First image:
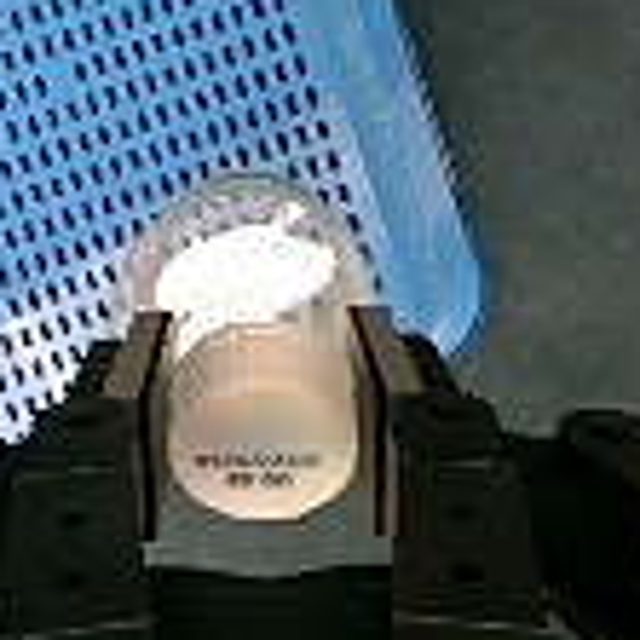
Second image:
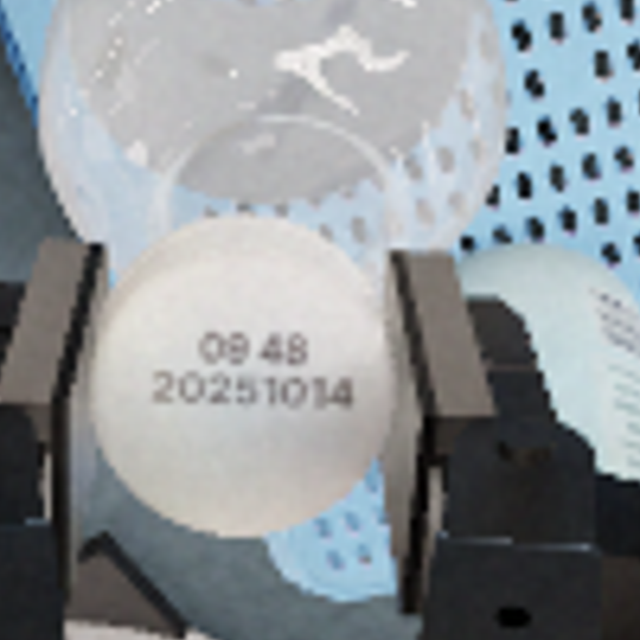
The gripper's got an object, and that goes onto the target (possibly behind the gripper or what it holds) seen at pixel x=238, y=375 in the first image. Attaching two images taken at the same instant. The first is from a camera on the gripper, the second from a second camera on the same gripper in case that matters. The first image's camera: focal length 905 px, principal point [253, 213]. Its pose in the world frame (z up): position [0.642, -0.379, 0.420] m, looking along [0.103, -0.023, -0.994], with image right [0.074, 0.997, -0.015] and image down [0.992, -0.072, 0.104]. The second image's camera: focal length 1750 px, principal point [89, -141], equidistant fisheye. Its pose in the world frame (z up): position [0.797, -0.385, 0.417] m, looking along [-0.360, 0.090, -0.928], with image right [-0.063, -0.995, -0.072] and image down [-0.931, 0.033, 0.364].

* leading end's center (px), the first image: [262, 391]
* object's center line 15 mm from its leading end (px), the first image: [263, 458]
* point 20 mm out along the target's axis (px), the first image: [234, 412]
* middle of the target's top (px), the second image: [281, 312]
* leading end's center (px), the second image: [241, 359]
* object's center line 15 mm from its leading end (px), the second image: [242, 396]
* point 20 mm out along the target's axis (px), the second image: [285, 432]
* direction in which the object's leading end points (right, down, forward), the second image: [0.08, 0.05, 1.00]
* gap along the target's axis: 9 mm
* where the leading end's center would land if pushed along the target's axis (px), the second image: [241, 310]
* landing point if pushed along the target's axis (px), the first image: [262, 376]
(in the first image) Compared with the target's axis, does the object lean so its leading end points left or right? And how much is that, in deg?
left, 2°
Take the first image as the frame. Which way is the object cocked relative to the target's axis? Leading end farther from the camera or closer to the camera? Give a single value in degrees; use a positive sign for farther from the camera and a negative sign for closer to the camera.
-24
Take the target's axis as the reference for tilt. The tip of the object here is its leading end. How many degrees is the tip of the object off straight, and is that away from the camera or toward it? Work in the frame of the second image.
24°, away from the camera
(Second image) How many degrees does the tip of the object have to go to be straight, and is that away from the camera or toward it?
24°, toward the camera
